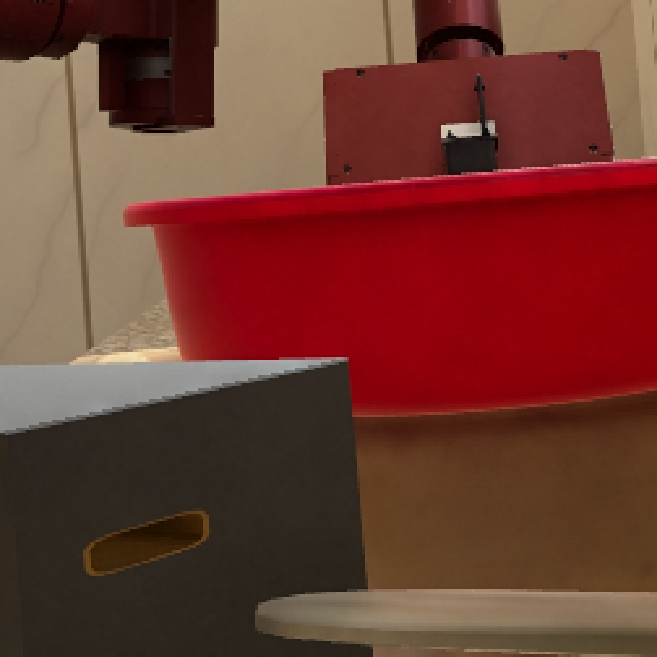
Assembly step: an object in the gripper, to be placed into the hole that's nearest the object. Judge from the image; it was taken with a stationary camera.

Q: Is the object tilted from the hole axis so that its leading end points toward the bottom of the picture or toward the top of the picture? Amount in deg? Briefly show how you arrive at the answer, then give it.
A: Leading end at (263,611)
30 mm back along its center line: (584,622)
If it were straight, that would be at (572,634)
The difference has a component of 13.0 px toward the top of the picture
At about 14.28 px/mm, that's 13.0 / 14.28 = 0.9 mm
Its tail end leans asin(0.9 / 30) = 2° that way, so its leading end points toward the bottom of the picture
=> down, 2 deg

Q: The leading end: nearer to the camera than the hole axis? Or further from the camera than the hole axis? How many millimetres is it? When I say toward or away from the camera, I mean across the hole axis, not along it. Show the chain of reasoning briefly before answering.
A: Leading end at (263,611), hole at (149,542)
Gap along the axis ≈ 15.4 mm
Pushed straight in, it lands at (129,601)
Its miss has a component of 12.8 px nearer to the camera
Scale that way ≈ 8.47 px/mm
Offset = 12.8 / 8.47 = 1.5 mm
=> nearer, 1.5 mm

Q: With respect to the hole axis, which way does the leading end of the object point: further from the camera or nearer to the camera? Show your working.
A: If it were straight, the object would be seen about 48° from end-on
It's seen about 51° from end-on
Its tail end leans 51 - 48 = 3° further from the camera, so its leading end points nearer to the camera
=> nearer

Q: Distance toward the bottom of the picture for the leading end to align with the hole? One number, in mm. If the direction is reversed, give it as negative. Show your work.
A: Leading end at (263,611), hole at (149,542)
Gap along the axis ≈ 15.4 mm
Pushed straight in, it lands at (129,601)
Its miss has a component of 60.6 px toward the bottom of the picture
Scale that way ≈ 12.02 px/mm
Offset = 60.6 / 12.02 = 5.0 mm
=> -5.0

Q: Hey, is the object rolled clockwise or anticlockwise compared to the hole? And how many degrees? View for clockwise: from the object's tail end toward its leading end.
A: clockwise, 1 deg

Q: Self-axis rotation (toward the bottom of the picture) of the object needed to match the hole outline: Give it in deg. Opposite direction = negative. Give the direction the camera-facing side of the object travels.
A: +1
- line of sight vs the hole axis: 44 deg
